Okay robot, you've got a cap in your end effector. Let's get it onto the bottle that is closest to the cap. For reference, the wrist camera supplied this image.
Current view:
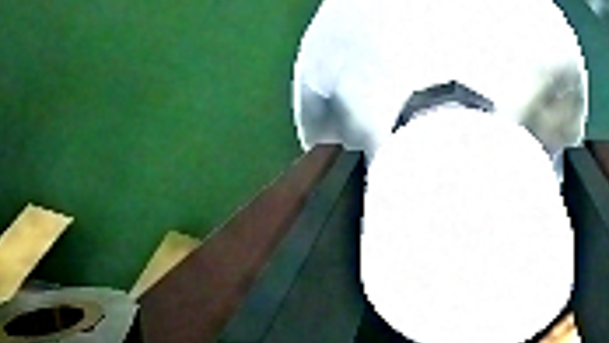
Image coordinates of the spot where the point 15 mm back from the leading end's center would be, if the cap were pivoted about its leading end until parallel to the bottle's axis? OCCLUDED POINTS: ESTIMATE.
(462, 233)
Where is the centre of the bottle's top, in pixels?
(447, 155)
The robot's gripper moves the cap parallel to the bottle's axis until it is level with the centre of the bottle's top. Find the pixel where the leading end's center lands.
(459, 140)
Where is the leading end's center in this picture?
(461, 198)
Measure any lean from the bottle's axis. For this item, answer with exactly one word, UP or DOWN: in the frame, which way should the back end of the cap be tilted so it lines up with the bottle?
UP
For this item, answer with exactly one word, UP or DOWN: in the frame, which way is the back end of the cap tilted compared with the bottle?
DOWN
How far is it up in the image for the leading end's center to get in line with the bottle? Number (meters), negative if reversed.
-0.0027
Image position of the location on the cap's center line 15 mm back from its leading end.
(462, 256)
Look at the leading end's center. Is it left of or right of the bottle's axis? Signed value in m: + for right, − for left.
0.0022
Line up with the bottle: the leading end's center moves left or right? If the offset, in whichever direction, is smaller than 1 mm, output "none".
left
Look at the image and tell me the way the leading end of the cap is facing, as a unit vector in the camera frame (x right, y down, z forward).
[-0.02, -0.54, 0.84]
